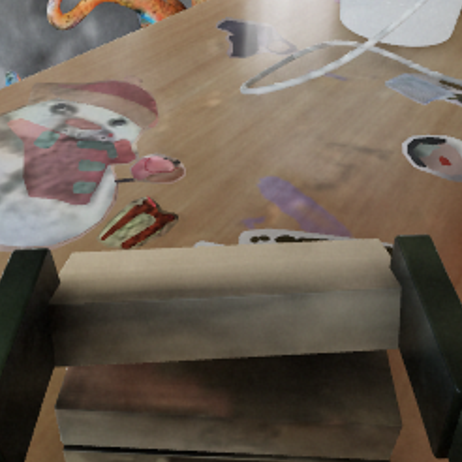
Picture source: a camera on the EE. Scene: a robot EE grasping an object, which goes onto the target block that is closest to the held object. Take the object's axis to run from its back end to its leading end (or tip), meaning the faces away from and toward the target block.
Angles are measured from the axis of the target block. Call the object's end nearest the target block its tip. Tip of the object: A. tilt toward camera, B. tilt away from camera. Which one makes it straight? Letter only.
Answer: B

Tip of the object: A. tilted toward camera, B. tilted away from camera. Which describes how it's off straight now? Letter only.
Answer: A

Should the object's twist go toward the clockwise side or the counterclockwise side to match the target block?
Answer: clockwise

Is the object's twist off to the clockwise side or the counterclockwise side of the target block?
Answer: counterclockwise

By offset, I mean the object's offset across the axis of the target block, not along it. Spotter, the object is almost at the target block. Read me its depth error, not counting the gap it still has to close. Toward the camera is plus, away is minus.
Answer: -4.3 mm

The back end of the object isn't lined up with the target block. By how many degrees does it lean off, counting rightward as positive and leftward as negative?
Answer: -6°

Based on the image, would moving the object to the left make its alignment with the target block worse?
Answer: Yes
